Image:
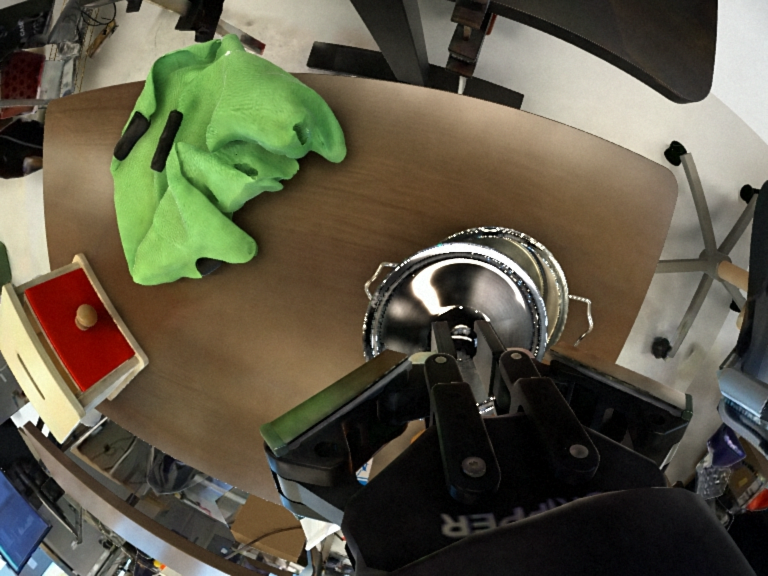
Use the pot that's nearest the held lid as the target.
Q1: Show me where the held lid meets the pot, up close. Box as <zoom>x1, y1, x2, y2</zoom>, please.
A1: <zoom>270, 110, 690, 530</zoom>
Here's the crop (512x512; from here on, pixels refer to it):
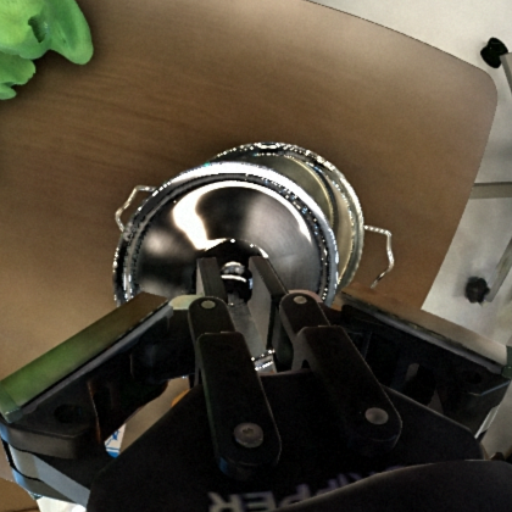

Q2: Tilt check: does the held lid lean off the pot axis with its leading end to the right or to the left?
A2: Left

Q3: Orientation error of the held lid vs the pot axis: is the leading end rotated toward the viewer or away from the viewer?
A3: Away

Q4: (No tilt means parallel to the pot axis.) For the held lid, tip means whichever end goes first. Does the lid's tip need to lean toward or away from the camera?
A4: It needs to lean toward the camera.
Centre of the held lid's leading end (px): [229, 278]
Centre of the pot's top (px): [265, 247]
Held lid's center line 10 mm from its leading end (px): [233, 285]
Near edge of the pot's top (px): [246, 143]
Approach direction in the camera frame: [0.16, -0.34, 0.93]
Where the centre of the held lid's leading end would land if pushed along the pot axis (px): [227, 253]
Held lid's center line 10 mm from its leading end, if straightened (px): [230, 290]
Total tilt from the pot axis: 14°
